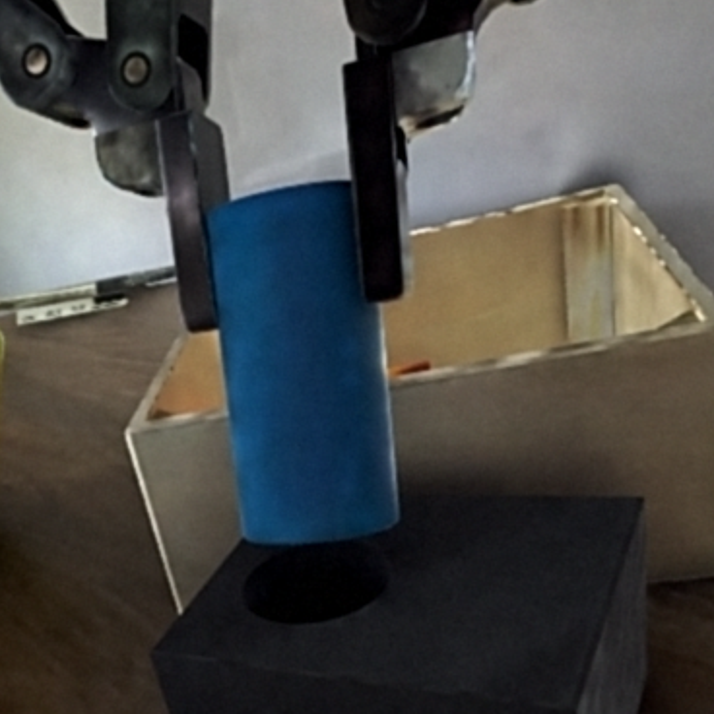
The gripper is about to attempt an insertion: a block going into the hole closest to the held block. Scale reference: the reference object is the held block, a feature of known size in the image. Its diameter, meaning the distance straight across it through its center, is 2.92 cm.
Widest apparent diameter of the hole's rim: 152 px
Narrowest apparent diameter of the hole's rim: 79 px
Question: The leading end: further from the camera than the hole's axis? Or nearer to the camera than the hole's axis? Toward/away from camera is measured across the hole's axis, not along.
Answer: Nearer
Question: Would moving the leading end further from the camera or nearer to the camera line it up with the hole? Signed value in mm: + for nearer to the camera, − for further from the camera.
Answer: -3.0
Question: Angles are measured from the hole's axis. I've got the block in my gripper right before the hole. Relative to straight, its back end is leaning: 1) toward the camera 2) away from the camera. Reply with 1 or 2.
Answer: 2
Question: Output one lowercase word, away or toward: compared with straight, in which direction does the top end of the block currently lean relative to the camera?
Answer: away
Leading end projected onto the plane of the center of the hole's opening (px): [331, 584]
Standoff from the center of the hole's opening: 13.0 mm
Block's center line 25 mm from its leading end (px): [306, 397]
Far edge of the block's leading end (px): [314, 517]
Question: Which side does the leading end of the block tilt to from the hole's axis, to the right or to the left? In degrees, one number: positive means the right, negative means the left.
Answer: -6
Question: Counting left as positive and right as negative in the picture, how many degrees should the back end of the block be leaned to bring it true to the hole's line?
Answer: 6°
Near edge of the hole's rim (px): [323, 621]
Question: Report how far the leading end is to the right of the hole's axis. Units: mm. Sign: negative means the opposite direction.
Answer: +2.9
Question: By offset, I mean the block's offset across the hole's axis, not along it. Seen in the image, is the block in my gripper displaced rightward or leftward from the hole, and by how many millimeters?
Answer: Rightward, 2.9 mm
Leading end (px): [319, 528]
